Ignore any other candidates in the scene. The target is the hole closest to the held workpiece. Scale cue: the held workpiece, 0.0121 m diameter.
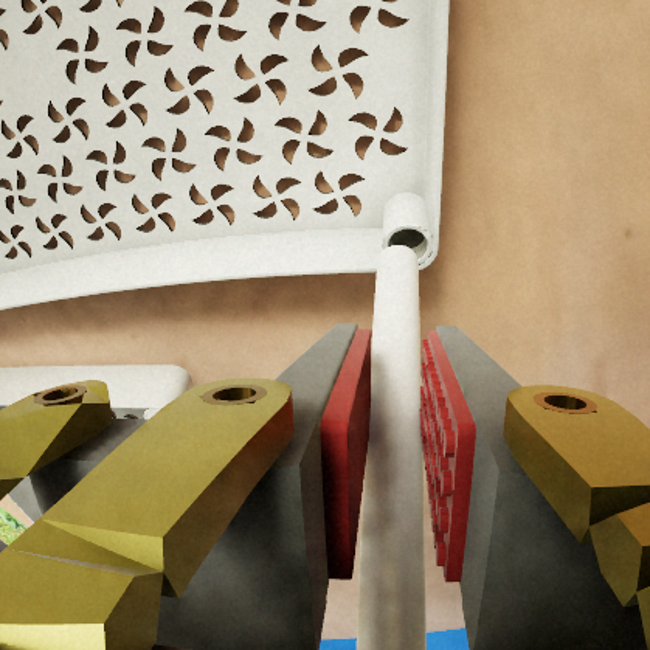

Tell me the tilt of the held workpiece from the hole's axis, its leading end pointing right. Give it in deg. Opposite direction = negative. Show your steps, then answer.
Leading end at (397, 261)
50 mm back along its center line: (395, 385)
If it were straight, that would be at (399, 377)
The difference has a component of 5.0 px left
At about 4.33 px/mm, that's 5.0 / 4.33 = 1.2 mm
Its back end leans asin(1.2 / 50) = 1° that way, so its leading end points right
Answer: 1
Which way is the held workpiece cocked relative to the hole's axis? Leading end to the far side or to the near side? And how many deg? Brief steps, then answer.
If it were straight, the held workpiece would be seen about 32° from end-on
It's seen about 35° from end-on
Its back end leans 35 - 32 = 3° to the far side, so its leading end points to the near side
Answer: near side, 3°
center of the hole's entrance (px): (407, 246)
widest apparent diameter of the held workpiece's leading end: 40 px
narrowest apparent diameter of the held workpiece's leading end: 32 px
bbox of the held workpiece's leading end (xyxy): [377, 244, 417, 277]
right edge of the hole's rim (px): (427, 245)
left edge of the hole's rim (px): (388, 247)
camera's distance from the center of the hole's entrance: 16.2 cm
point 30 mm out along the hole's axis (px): (410, 302)
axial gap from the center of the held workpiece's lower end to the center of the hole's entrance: 8.5 mm
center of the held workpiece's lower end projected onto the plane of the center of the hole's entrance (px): (397, 247)
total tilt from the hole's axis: 3°
